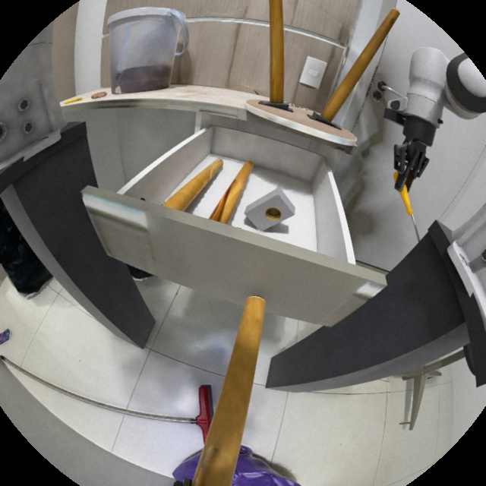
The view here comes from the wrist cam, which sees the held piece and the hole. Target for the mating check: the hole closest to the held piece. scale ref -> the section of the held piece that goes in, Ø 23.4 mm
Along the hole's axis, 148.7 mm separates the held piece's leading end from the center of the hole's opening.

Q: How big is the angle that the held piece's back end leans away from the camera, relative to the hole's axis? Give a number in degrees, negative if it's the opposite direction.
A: -6
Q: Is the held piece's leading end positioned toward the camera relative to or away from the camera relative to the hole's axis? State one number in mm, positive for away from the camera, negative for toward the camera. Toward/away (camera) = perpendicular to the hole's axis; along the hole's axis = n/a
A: 12.7
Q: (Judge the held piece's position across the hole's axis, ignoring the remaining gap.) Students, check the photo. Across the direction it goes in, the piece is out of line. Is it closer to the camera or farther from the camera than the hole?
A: Farther
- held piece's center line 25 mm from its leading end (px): [253, 315]
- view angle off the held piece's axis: 56°
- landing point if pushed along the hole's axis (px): [271, 220]
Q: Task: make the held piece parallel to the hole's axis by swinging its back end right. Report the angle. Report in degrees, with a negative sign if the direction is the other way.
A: -1
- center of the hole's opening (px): [273, 214]
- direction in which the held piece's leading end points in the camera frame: [0.19, -0.63, 0.75]
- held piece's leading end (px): [256, 298]
